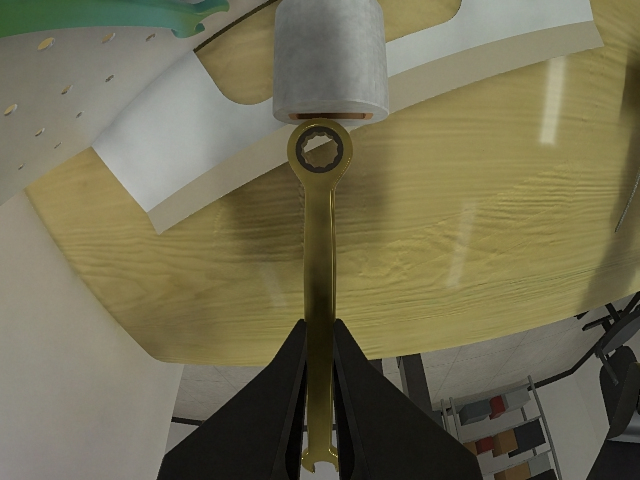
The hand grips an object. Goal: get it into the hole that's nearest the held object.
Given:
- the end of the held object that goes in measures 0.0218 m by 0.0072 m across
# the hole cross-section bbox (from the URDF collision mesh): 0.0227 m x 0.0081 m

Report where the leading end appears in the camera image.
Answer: (320, 119)
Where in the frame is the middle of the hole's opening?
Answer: (330, 116)
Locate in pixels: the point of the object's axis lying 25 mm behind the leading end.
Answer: (320, 192)
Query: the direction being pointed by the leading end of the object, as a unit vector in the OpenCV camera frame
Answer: [0.00, -0.99, -0.16]
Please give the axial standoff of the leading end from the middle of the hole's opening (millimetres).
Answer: 0.6
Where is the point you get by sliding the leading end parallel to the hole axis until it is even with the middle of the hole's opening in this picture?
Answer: (320, 117)
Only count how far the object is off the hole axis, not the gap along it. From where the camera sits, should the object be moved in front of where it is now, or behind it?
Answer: in front
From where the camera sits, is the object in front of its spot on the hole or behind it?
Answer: behind
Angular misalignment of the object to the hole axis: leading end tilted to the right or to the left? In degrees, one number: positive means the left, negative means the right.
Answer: -1
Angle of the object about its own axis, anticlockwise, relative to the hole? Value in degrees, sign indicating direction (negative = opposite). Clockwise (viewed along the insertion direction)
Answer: +2
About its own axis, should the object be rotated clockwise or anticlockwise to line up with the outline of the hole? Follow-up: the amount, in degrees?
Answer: 2° clockwise
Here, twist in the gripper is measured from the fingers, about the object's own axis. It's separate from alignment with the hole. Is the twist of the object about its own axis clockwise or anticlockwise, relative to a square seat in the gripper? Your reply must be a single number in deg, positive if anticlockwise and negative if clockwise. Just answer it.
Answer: +4
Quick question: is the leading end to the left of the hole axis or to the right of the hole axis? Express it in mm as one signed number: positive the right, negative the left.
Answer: -3.5
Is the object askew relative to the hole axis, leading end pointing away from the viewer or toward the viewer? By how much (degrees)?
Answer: 1° away
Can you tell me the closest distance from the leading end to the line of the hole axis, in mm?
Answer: 4.2
